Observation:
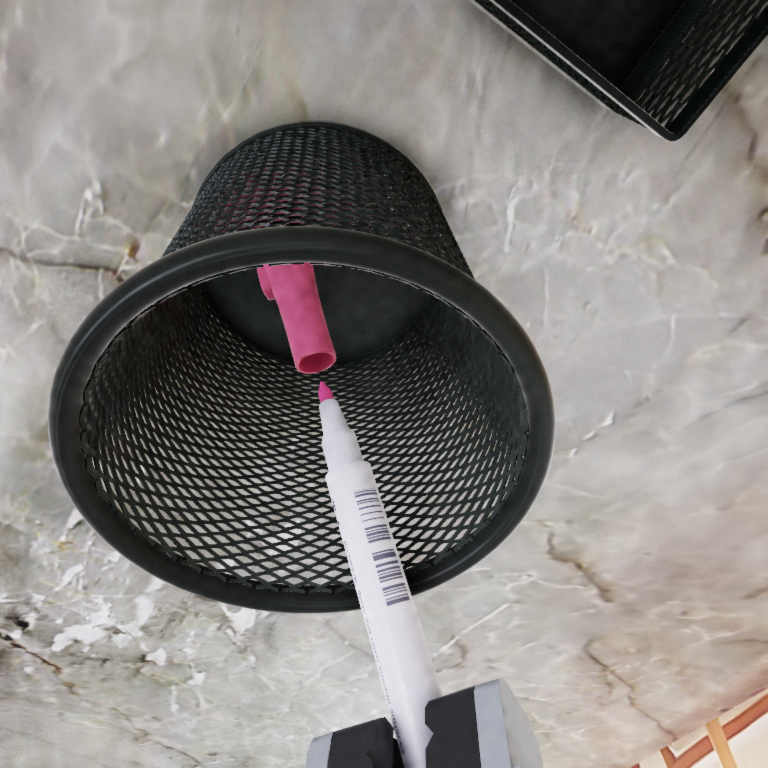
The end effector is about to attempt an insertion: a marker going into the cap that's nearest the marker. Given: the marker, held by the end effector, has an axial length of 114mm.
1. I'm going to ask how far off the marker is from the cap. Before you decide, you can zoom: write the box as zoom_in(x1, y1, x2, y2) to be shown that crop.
zoom_in(250, 300, 420, 470)
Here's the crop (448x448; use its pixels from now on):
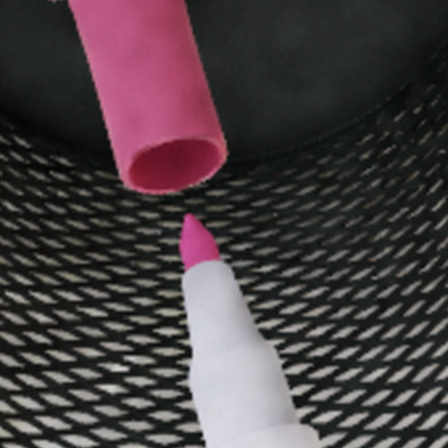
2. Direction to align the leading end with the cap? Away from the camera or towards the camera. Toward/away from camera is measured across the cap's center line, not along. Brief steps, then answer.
Leading end at (189, 216), cap at (174, 165)
Gap along the axis ≈ 6.7 mm
Pushed straight in, it lands at (172, 157)
Its miss has a component of 8.0 px towards the camera
Scale that way ≈ 5.17 px/mm
Offset = 8.0 / 5.17 = 1.5 mm
Answer: Away
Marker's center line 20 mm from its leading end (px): (245, 407)
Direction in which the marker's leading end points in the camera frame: [-0.30, -0.85, 0.43]
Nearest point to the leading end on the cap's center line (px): (191, 223)
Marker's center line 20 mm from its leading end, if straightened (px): (243, 407)
